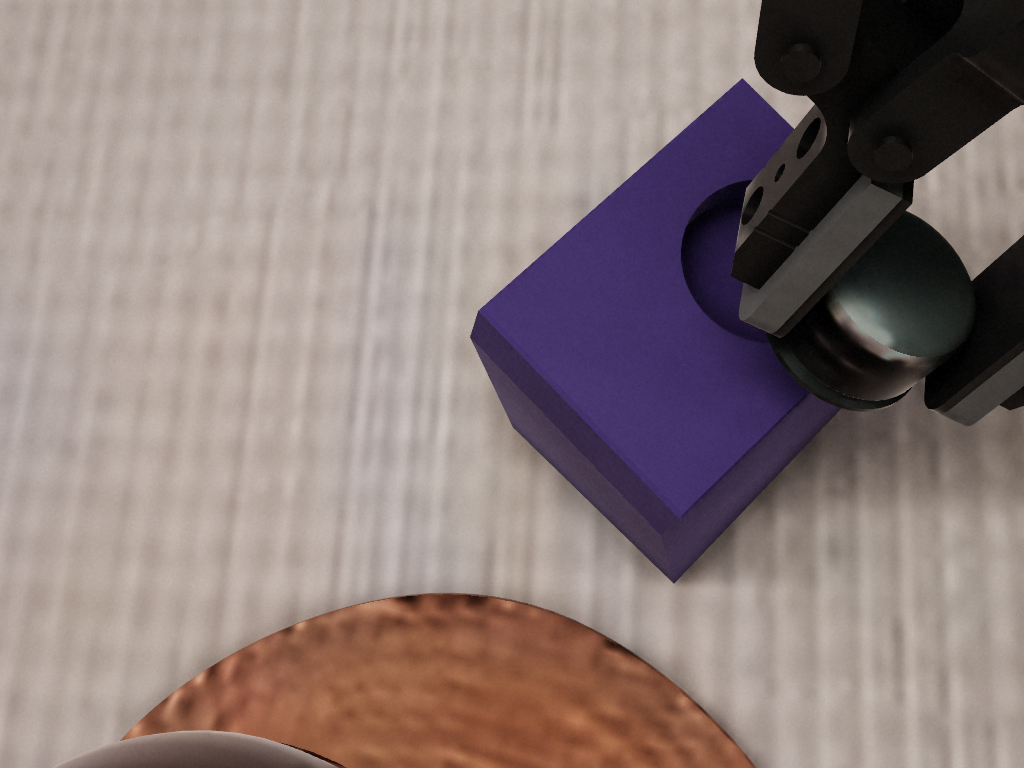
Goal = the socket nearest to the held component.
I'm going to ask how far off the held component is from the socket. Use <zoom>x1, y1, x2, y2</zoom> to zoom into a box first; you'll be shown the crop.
<zoom>494, 100, 1024, 630</zoom>
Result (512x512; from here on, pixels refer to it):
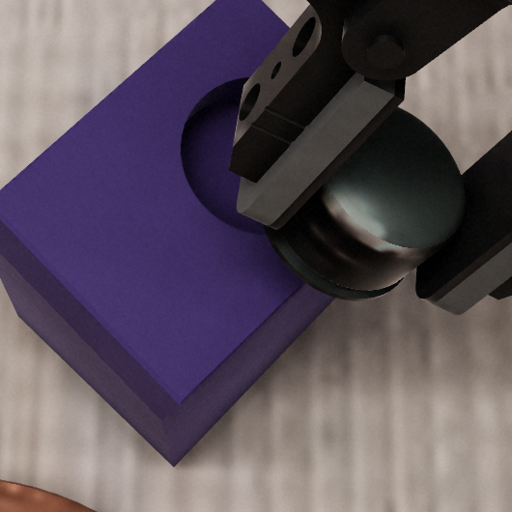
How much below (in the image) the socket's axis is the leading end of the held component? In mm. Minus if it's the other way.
+16.7
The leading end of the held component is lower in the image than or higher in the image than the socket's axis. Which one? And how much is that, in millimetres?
16.7 mm lower
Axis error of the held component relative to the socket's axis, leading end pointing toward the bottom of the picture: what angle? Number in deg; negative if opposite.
+12
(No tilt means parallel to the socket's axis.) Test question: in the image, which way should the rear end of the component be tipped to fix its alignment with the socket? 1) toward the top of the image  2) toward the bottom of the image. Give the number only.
2
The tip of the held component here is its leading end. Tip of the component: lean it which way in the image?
Right
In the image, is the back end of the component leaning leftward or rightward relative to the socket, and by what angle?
Rightward, 15°
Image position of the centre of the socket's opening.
(262,154)
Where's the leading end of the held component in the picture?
(335,222)
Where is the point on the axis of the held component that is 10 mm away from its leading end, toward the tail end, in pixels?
(367,194)
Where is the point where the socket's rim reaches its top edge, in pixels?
(259,76)
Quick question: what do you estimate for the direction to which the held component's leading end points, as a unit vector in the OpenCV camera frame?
[-0.36, 0.44, 0.82]
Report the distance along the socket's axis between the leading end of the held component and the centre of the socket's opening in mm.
13.2 mm
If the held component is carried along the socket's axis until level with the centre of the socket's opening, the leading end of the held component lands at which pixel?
(311,244)
